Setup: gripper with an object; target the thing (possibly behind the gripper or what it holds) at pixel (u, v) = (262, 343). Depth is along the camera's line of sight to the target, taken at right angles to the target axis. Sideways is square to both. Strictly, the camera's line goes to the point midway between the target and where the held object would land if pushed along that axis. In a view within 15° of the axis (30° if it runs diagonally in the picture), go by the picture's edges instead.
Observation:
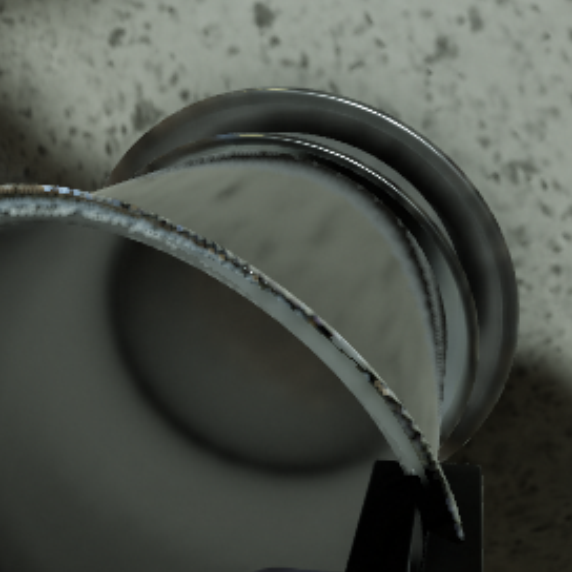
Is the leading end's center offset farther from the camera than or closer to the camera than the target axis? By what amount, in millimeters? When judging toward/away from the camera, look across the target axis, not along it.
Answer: closer, 9 mm
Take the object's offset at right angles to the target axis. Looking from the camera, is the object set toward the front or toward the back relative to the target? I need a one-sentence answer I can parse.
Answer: It is set toward the front.
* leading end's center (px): (265, 325)
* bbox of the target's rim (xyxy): [88, 143, 468, 499]
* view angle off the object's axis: 30 degrees
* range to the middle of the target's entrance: 17.4 cm
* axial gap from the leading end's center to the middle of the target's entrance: 6 mm
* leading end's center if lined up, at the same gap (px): (255, 354)
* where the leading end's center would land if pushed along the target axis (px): (272, 315)
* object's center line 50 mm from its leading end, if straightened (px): (185, 433)
